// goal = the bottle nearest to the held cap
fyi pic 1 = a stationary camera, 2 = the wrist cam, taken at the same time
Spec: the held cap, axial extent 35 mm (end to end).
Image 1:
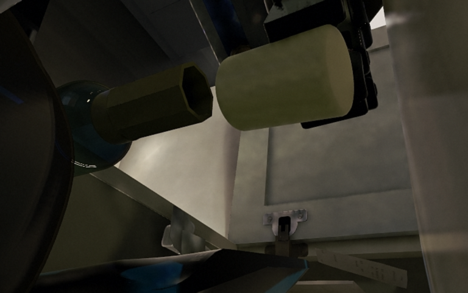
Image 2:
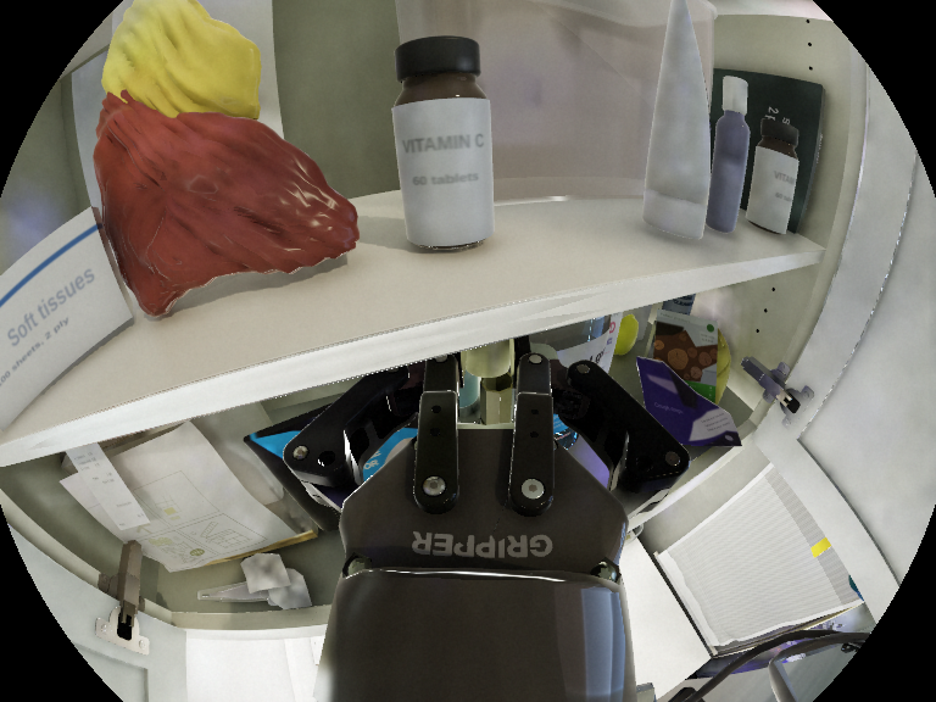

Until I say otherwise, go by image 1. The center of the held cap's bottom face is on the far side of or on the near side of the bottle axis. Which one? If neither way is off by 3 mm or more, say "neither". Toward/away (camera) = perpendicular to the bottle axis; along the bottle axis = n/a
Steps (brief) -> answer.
Image 1: leading end at [237, 94], bottle at [197, 91]
Image 2: leading end at [487, 367], bottle at [497, 380]
Let g be the gap along the axis, d the offset away from image 1's camera, and s the offset downward in image 1
s ≈ 4.7 mm
In image 1 it looks 12.1 mm out along the axis: 0.88 g + 0.48 d - 0.01 s = 12.1
In image 2 it looks 7.3 mm out along the axis: 0.74 g - 0.63 d + 0.23 s = 7.3
Solving: g = 11.7 mm, d = 3.9 mm
Answer: Far side
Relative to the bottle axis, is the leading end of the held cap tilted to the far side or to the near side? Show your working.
If it were straight, the held cap would be seen about 68° from end-on
It's seen about 56° from end-on
Its back end leans 68 - 56 = 12° to the near side, so its leading end points to the far side
Answer: Far side
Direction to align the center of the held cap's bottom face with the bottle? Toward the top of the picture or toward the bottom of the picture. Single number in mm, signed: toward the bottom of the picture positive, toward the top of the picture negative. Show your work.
Leading end at [237, 94], bottle at [197, 91]
Gap along the axis ≈ 11.7 mm
Pushed straight on, it lands at [207, 103]
Its miss has a component of 14.0 px toward the bottom of the picture
Scale that way ≈ 3.01 px/mm
Offset = 14.0 / 3.01 = 4.7 mm
Answer: -4.7
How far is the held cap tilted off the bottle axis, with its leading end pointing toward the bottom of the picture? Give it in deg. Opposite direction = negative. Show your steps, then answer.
Leading end at [237, 94]
30 mm back along its center line: [325, 75]
If it were straight, that would be at [329, 68]
The difference has a component of 5.0 px toward the bottom of the picture
At about 3.57 px/mm, that's 5.0 / 3.57 = 1.4 mm
Its back end leans asin(1.4 / 30) = 3° that way, so its leading end points toward the top of the picture
Answer: -3
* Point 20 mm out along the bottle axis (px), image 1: [252, 74]
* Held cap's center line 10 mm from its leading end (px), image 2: [487, 351]
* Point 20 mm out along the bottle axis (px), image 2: [497, 353]
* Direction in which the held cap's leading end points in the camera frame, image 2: [0.01, 0.90, 0.43]
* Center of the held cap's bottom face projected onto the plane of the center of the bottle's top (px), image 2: [487, 383]
